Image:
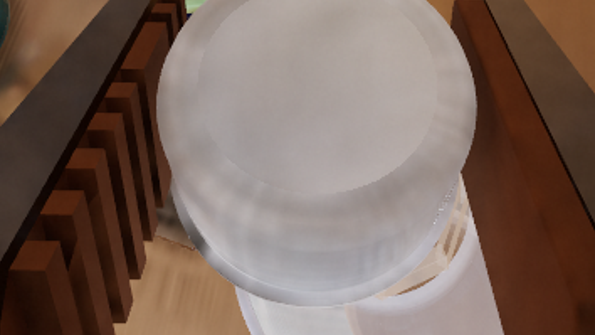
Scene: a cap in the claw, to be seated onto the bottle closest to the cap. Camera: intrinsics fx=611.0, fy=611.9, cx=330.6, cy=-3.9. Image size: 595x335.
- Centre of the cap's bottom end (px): [315, 154]
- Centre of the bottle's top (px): [367, 179]
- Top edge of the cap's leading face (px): [316, 36]
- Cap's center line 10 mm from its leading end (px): [317, 112]
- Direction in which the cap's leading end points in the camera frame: [-0.04, 0.60, 0.80]
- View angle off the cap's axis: 23°
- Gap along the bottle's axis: 11.1 mm
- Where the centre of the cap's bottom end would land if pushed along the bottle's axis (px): [333, 178]
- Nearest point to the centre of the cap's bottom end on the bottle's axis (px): [354, 154]
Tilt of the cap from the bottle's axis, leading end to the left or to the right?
Left
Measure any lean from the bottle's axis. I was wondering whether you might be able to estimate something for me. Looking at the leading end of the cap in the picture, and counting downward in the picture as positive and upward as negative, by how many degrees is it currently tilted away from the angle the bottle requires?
+7°
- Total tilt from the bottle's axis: 14°
